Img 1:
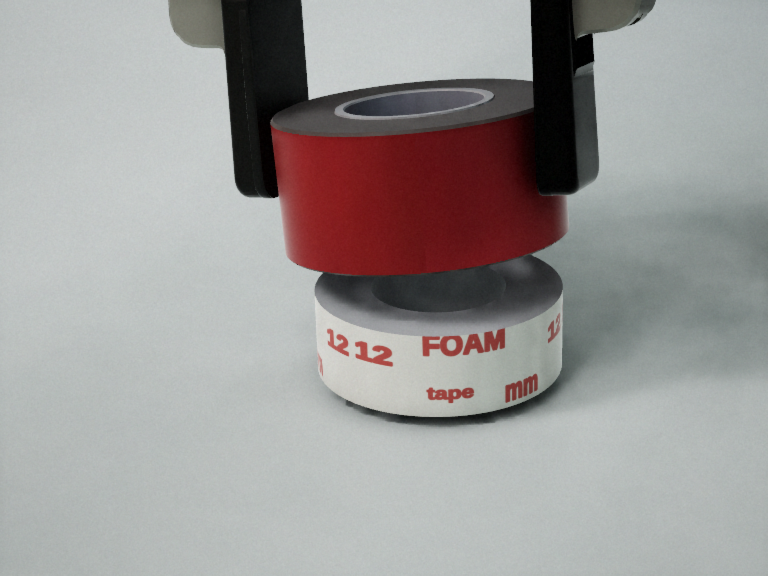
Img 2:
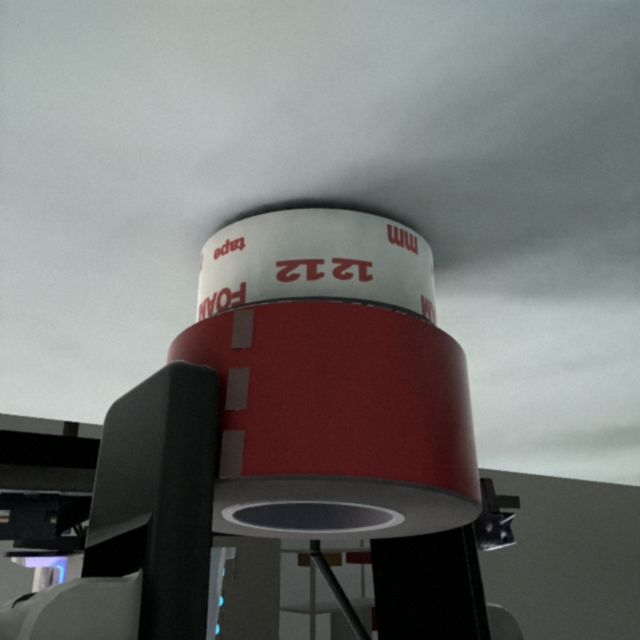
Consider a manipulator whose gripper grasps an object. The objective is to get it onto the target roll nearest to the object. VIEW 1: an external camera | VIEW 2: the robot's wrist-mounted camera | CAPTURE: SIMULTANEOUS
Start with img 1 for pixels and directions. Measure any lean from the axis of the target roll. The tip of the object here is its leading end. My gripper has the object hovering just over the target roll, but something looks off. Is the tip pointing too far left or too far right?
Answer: Too far right.
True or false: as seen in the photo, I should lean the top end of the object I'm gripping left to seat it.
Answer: False
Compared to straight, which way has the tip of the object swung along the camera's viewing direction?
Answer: Toward the camera
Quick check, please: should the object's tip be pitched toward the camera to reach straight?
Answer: No
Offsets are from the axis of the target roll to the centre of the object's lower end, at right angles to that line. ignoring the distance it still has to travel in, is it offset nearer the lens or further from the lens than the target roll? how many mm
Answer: further from the lens, 5.0 mm
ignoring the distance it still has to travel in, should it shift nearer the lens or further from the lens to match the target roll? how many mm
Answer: nearer the lens, 5.0 mm
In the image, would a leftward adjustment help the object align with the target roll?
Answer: No
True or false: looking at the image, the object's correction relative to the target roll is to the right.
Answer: True
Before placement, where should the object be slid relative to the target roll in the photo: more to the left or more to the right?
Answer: It should be slid more to the right.
